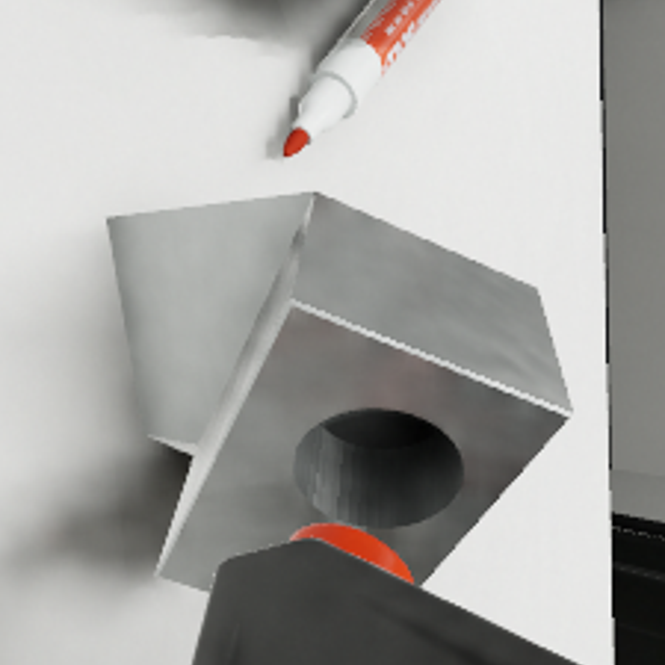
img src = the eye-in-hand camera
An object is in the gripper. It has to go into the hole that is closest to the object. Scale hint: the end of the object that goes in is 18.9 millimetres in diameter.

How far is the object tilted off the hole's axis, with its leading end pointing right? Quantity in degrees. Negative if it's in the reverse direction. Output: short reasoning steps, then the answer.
Leading end at (350, 570)
10 mm back along its center line: (320, 640)
If it were straight, that would be at (345, 646)
The difference has a component of 25.7 px left
At about 8.79 px/mm, that's 25.7 / 8.79 = 2.9 mm
Its tail end leans asin(2.9 / 10) = 17° that way, so its leading end points right
So: 17

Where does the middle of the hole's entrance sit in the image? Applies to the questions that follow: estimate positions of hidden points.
(377, 472)

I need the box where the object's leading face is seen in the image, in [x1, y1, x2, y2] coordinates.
[289, 521, 416, 615]

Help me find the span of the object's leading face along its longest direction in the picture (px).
138 px

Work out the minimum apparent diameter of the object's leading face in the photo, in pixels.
78 px

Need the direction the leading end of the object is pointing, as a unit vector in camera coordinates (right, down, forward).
[0.36, -0.53, 0.77]

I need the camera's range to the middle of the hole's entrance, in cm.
10.7 cm

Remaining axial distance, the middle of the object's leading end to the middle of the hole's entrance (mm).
17.8 mm

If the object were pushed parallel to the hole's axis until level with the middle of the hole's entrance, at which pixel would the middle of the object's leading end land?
(358, 464)
